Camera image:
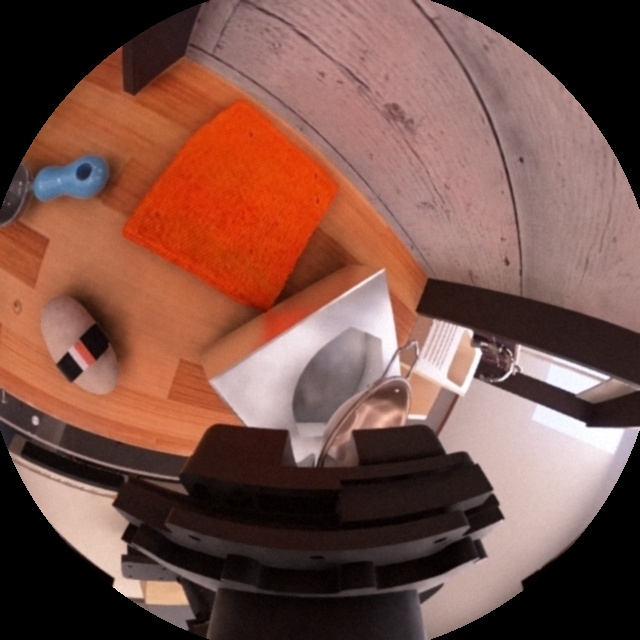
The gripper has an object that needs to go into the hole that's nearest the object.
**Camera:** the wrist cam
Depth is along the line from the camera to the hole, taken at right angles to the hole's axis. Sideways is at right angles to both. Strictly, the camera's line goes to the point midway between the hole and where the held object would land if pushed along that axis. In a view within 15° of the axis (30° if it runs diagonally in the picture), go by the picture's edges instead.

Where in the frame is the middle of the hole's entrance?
[343, 387]
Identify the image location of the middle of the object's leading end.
[343, 422]
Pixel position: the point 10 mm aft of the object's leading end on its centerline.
[352, 428]
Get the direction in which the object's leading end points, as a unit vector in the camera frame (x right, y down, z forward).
[-0.63, -0.21, 0.75]
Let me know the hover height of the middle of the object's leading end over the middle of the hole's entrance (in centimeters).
0.38 cm
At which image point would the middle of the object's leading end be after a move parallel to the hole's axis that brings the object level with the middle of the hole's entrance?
[340, 420]
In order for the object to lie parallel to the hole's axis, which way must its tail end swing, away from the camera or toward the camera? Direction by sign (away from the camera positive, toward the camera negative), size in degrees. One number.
-1
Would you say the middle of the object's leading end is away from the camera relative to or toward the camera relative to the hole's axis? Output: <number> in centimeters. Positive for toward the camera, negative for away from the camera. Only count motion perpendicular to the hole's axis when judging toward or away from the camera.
-2.38
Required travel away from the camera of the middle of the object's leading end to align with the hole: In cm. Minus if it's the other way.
-2.38
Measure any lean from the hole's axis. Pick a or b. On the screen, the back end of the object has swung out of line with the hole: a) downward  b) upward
b
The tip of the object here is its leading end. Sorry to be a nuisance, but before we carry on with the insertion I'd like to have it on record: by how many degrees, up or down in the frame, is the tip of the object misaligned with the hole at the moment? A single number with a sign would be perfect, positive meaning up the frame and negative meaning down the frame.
-4°
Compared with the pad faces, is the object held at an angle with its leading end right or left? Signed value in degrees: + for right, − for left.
-39
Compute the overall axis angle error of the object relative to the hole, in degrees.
4°
